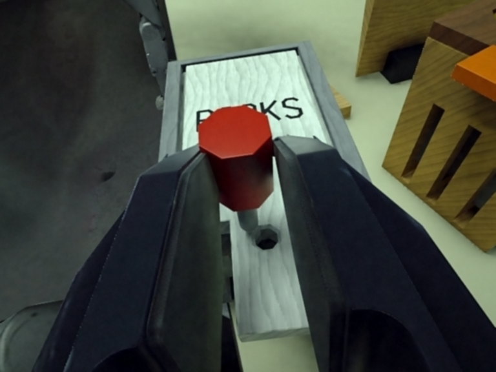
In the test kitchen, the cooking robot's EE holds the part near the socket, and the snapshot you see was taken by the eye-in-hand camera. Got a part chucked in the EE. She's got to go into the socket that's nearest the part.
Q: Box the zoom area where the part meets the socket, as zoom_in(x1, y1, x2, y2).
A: zoom_in(180, 150, 290, 260)
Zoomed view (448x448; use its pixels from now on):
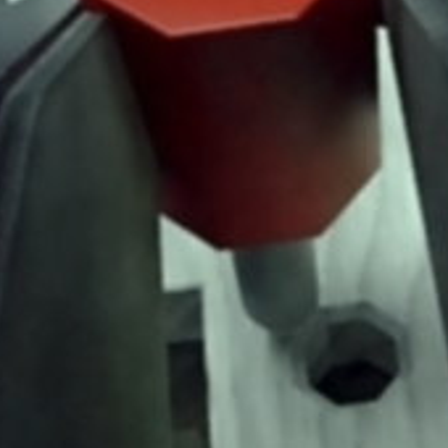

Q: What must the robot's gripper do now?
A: Shift the part 0.5 cm right and 0.4 cm to the near side. Then slide it straight in.

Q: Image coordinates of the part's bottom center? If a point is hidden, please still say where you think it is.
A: [284, 319]

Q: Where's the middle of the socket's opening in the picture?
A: [350, 355]

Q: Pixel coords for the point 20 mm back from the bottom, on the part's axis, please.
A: [260, 174]

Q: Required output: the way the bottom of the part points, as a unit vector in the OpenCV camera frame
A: [0.08, 0.59, 0.81]

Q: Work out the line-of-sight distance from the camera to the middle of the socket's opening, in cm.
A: 9.9 cm

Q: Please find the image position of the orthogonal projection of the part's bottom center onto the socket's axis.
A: [350, 353]

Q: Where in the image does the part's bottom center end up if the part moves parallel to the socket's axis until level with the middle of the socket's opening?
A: [284, 321]
